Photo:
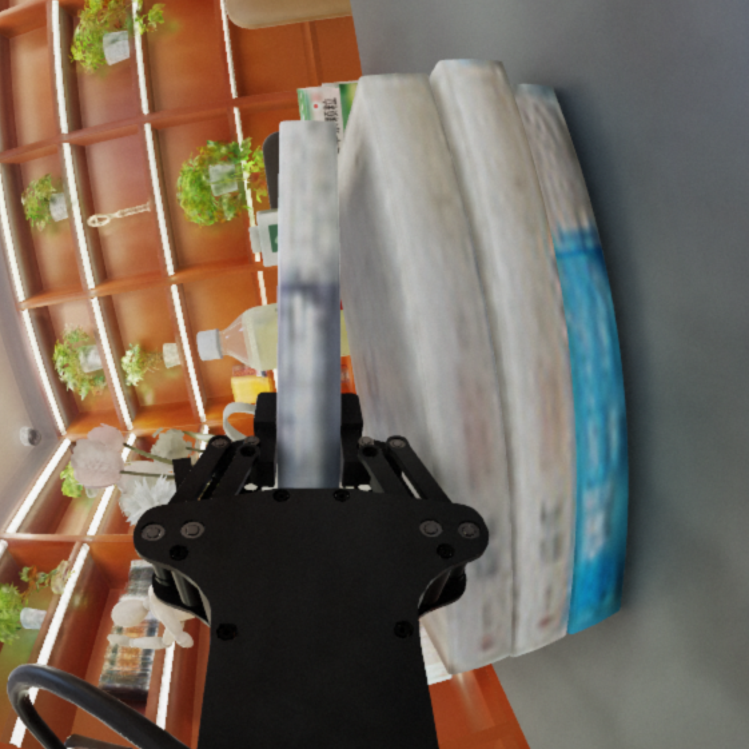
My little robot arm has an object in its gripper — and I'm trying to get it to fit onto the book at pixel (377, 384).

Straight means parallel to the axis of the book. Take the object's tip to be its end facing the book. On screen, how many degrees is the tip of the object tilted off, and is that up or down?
9°, down
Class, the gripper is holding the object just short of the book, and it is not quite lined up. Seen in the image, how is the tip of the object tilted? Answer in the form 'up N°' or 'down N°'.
down 9°
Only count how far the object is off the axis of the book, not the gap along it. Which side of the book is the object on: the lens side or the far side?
the far side
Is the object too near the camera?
No
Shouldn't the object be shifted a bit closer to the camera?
Yes
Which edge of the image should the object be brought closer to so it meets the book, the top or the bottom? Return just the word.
top
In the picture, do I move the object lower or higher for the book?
Move it higher in the picture.
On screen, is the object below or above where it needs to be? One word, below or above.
below
